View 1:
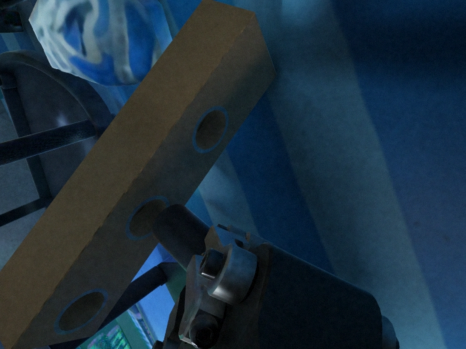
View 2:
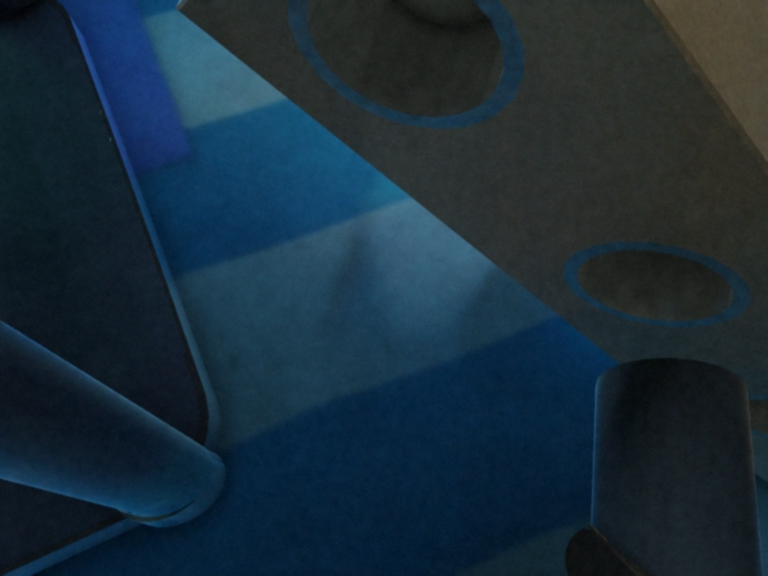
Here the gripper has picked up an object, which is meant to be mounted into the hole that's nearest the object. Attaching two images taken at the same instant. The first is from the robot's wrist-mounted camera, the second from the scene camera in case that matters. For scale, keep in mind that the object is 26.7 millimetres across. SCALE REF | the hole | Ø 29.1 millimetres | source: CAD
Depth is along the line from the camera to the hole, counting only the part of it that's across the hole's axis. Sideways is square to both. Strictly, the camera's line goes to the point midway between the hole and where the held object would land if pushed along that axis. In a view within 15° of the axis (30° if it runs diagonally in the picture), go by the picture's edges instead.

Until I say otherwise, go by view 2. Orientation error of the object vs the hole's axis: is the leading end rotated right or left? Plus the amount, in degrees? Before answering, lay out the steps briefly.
Leading end at (668, 389)
20 mm back along its center line: (671, 492)
If it were straight, that would be at (651, 491)
The difference has a component of 19.6 px right
At about 6.11 px/mm, that's 19.6 / 6.11 = 3.2 mm
Its rear end leans asin(3.2 / 20) = 9° that way, so its leading end points left
Final answer: Left, 9 deg

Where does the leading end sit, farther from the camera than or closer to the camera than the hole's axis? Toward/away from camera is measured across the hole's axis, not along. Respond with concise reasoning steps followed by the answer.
View 2: leading end at (668, 389), hole at (651, 288)
View 1: leading end at (171, 222), hole at (148, 218)
Let g be the gap along the axis, d the offset away from view 2's camera, and s the offset to the right in view 2
s ≈ 6.3 mm
In view 2 it looks 18.7 mm out along the axis: 0.89 g + 0.45 d - 0.01 s = 18.7
In view 1 it looks -6.9 mm across the axis (down is positive): -0.96 d - 0.29 s = -6.9
Solving: g = 18.4 mm, d = 5.3 mm
Final answer: Farther

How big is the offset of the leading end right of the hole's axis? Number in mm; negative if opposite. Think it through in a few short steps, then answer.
Leading end at (668, 389), hole at (651, 288)
Gap along the axis ≈ 18.4 mm
Pushed straight in, it lands at (683, 305)
Its miss has a component of 34.1 px right
Scale that way ≈ 5.38 px/mm
Offset = 34.1 / 5.38 = 6.3 mm
Final answer: +6.3

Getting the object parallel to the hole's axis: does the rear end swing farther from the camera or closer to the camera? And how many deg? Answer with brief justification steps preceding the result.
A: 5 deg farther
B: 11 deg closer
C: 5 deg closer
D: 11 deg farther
If it were straight, the object would be seen about 70° from end-on
It's seen about 65° from end-on
Its rear end leans 70 - 65 = 5° closer to the camera, so its leading end points farther from the camera
Final answer: A

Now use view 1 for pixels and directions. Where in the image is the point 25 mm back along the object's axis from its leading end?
(194, 245)

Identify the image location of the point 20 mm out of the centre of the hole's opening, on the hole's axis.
(168, 235)

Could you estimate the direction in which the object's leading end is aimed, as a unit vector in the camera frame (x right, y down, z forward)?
[-0.67, -0.41, 0.62]

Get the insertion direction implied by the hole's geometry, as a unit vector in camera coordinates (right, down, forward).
[-0.75, -0.48, 0.47]

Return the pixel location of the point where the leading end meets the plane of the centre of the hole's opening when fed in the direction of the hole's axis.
(153, 207)
